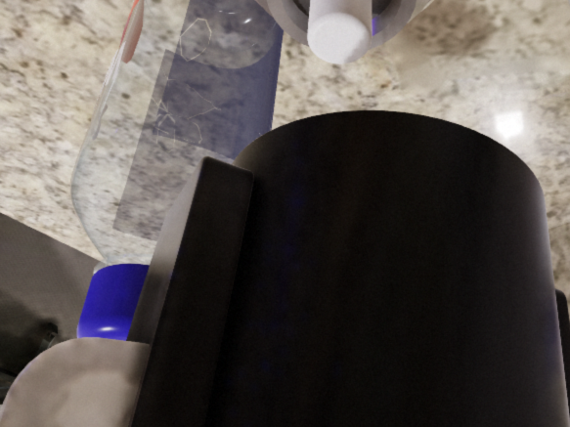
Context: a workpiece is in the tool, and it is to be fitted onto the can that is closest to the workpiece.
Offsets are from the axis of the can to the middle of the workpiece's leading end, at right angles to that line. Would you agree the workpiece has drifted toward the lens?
No
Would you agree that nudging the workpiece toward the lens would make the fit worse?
No
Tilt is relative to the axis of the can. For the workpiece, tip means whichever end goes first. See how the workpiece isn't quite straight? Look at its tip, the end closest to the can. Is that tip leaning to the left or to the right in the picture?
Right
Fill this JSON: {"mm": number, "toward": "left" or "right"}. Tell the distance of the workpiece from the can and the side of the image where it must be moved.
{"mm": 7.4, "toward": "left"}
